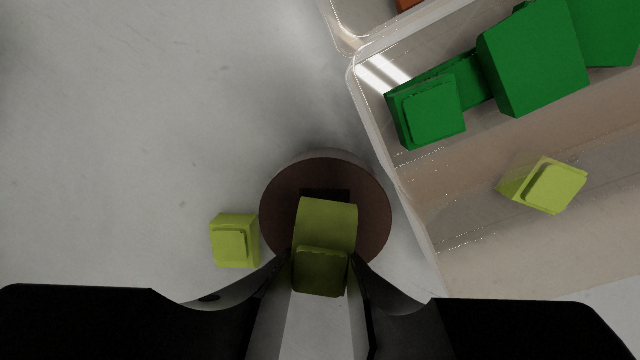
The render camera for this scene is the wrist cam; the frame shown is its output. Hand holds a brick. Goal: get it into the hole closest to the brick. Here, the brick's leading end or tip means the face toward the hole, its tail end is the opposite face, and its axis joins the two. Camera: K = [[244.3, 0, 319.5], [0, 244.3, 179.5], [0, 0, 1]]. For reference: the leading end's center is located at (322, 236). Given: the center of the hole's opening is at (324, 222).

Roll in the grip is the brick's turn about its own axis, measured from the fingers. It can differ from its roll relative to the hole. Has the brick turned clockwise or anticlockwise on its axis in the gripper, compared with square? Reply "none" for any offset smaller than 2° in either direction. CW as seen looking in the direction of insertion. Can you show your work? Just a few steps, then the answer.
Across its leading end, its midline runs from (296, 232) to (349, 240)
Square in the fingers, that would run from (296, 236) to (349, 237)
So it's rolled about 8° clockwise
=> Clockwise
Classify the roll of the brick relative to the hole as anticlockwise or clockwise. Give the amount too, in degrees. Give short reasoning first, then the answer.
Across its leading end, its midline runs from (296, 232) to (349, 240)
Matched to the hole, that would run from (296, 235) to (349, 237)
So it's rolled about 7° clockwise
=> Clockwise, 7°
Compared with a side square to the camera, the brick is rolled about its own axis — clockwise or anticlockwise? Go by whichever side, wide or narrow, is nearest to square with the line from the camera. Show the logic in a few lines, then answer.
Across its leading end, its midline runs from (296, 232) to (349, 240)
Square to the camera, that would run from (296, 234) to (349, 239)
So it's rolled about 4° clockwise
=> Clockwise
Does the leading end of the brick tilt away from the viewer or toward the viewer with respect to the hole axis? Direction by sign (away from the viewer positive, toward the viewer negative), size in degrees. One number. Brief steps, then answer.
Leading end at (322, 236)
20 mm back along its center line: (321, 257)
If it were straight, that would be at (320, 258)
The difference has a component of 0.8 px toward the viewer
At about 1.61 px/mm, that's 0.8 / 1.61 = 0.5 mm
Its tail end leans asin(0.5 / 20) = 1° that way, so its leading end points away from the viewer
=> 1
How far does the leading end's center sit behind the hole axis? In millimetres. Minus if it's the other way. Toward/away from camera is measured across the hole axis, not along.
-0.8
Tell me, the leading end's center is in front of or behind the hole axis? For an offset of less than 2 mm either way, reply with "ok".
ok
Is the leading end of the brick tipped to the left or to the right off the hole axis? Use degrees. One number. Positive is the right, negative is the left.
-1
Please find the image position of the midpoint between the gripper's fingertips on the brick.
(320, 244)
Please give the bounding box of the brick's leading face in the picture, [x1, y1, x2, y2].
[292, 195, 356, 273]
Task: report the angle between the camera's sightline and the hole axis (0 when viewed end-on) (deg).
29°
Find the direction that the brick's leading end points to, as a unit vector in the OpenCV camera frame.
[0.05, -0.31, 0.95]
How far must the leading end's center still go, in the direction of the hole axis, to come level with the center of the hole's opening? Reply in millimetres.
18.6 mm
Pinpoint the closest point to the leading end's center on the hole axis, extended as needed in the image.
(322, 237)
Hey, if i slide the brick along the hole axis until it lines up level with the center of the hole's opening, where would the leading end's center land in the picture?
(324, 221)
